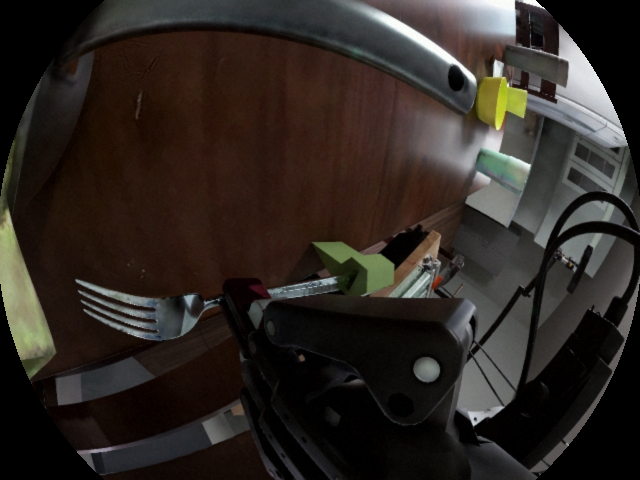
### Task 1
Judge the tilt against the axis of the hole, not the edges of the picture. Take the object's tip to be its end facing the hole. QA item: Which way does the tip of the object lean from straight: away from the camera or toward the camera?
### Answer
The tip leans 5° away from the camera.

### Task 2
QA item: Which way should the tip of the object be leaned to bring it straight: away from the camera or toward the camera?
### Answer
The tip should be leaned 5° toward the camera.
